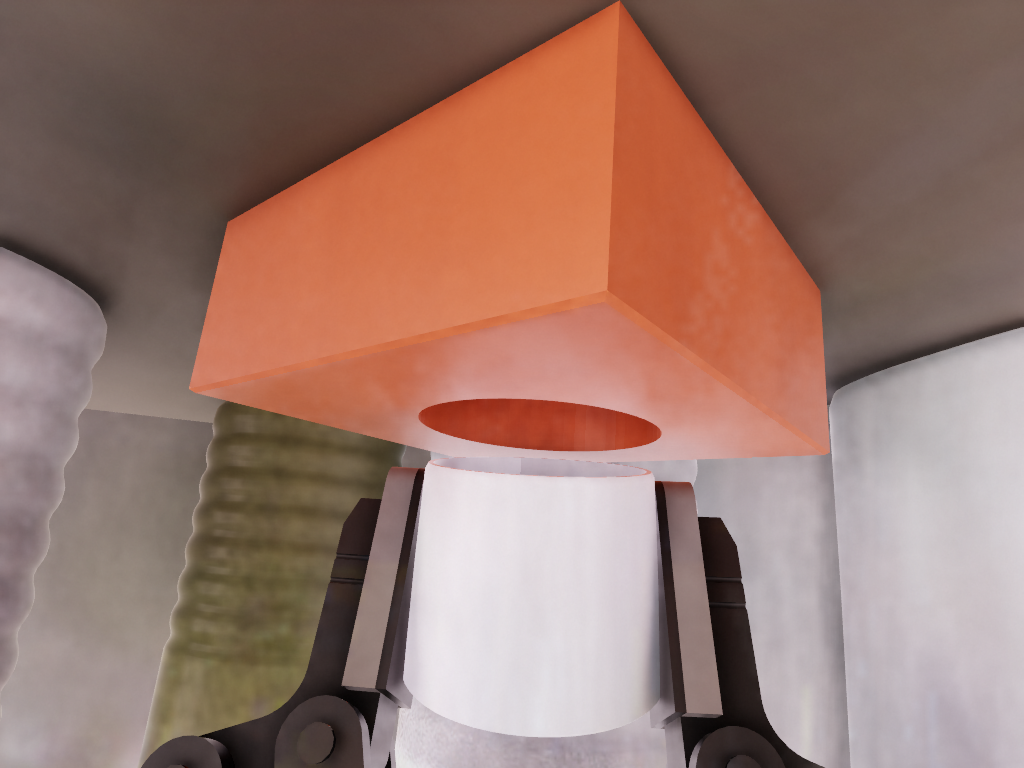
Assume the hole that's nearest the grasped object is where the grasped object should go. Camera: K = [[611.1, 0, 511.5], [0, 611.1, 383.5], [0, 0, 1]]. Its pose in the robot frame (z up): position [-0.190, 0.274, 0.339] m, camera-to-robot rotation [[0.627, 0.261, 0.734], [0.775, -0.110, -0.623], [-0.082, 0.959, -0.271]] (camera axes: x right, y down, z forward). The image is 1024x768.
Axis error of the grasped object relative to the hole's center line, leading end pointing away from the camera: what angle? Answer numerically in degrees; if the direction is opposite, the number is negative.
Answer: -13
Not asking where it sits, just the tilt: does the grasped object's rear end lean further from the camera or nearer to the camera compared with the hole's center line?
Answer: further
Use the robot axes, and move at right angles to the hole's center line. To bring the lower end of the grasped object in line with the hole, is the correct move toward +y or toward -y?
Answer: -y
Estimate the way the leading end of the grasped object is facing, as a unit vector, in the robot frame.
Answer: [-0.20, 0.11, -0.97]
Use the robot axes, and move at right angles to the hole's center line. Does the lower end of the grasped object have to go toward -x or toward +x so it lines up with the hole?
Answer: +x
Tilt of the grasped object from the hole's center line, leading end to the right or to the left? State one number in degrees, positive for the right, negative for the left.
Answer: -2
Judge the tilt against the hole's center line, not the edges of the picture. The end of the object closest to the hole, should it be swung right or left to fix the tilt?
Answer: It should be swung right.
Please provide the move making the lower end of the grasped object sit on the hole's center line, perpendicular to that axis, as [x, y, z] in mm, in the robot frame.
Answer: [2.6, -2.7, 0.0]
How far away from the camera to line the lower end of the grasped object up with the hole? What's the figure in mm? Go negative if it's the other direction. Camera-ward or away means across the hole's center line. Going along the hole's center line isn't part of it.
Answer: 3.7
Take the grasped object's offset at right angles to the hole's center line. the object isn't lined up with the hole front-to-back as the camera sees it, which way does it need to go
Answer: back, away from the camera
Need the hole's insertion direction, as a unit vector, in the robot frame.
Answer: [0.00, 0.00, -1.00]
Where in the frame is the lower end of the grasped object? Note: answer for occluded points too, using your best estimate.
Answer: (538, 465)
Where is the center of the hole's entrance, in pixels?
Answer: (538, 429)
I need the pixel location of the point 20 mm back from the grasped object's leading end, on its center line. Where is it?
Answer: (534, 580)
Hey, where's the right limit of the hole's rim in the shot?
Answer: (659, 438)
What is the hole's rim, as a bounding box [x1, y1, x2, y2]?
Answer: [418, 398, 661, 451]
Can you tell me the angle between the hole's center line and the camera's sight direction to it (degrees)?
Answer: 78
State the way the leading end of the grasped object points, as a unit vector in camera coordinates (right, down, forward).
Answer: [0.04, -1.00, 0.05]
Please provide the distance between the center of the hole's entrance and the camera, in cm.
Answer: 11.4 cm
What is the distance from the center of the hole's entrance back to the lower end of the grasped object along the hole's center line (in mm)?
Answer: 7.1
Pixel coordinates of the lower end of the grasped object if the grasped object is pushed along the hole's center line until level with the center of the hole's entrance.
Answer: (541, 425)
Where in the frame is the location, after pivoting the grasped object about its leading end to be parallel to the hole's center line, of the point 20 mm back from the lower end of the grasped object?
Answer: (530, 584)
